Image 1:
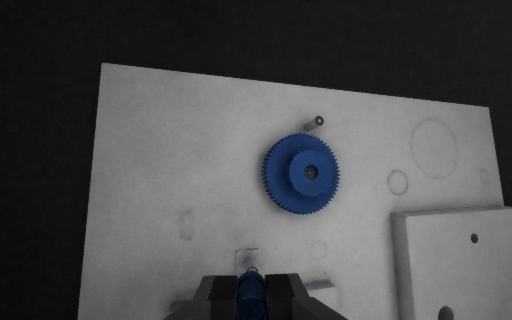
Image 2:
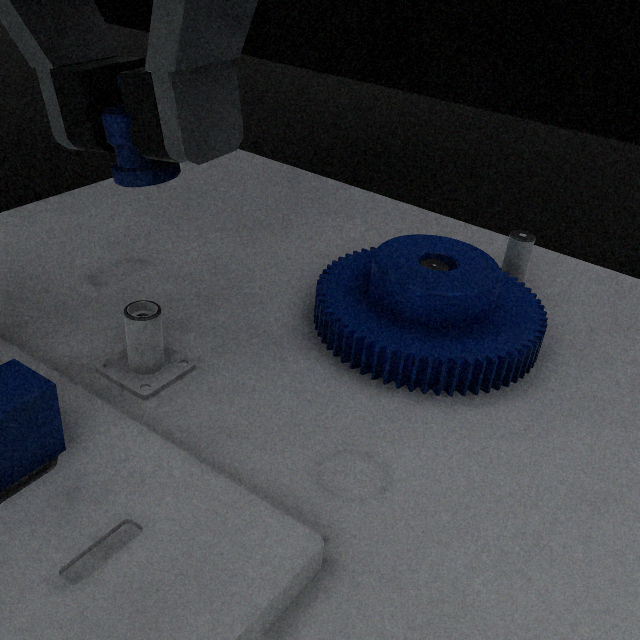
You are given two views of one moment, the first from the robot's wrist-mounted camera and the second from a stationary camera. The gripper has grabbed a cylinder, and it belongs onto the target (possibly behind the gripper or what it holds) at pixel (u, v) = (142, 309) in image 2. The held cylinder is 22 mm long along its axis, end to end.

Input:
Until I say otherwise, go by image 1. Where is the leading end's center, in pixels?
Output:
(250,286)

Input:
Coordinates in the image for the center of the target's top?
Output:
(252,274)

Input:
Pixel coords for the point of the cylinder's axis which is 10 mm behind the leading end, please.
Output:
(250,302)

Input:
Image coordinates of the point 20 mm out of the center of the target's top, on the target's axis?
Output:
(259,295)

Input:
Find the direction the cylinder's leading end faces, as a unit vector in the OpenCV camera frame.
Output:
[-0.04, 0.06, 1.00]

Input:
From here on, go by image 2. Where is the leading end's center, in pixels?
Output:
(148,178)

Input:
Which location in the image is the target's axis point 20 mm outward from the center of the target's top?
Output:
(137,228)

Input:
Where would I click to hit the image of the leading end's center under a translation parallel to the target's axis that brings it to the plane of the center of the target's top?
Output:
(154,285)

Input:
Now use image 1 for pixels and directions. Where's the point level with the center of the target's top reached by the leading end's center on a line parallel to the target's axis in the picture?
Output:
(242,260)

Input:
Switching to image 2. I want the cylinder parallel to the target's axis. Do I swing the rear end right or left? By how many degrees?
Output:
Right, 8.7 degrees

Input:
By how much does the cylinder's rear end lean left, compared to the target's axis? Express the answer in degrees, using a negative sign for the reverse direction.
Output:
+8.7

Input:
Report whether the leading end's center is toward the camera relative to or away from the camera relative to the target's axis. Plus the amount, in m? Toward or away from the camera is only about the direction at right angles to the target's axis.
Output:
Away, 0.0104 m

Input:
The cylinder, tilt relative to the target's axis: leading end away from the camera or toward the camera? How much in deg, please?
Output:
Toward, 5.8 degrees

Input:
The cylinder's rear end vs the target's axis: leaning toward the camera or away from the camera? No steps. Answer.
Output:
Away
